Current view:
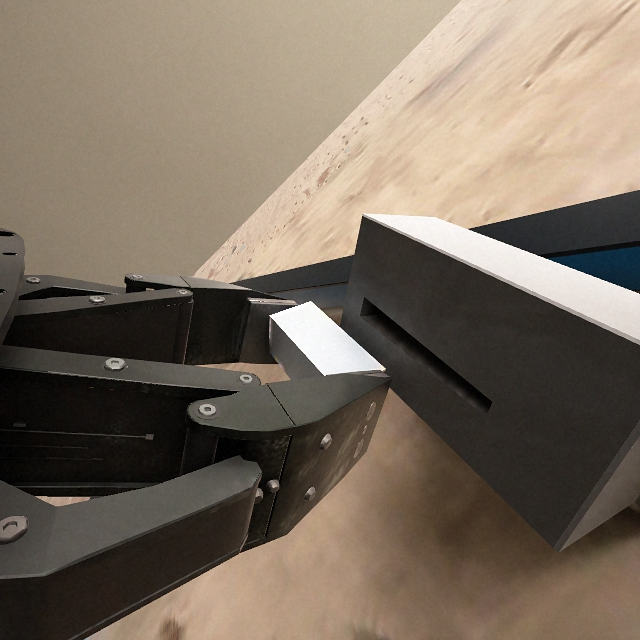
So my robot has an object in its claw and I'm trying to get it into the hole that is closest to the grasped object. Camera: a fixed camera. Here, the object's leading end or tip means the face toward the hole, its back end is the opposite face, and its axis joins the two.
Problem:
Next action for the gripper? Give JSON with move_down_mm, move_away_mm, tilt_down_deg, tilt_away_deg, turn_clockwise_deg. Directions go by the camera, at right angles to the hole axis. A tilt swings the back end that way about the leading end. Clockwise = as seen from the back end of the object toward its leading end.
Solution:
{"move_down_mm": 7.6, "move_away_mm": -30.8, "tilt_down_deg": -9, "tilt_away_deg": -3, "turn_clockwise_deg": 0}
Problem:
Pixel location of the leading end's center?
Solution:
[344, 331]
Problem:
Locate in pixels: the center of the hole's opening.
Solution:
[414, 346]
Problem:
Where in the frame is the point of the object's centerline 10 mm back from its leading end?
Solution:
[319, 339]
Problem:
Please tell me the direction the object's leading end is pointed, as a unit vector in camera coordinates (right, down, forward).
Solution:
[0.87, -0.25, 0.44]
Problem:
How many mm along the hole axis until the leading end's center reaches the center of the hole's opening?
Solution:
3.0 mm
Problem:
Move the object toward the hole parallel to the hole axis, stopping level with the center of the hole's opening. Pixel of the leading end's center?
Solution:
[351, 330]
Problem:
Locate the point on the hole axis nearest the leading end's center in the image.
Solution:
[406, 347]
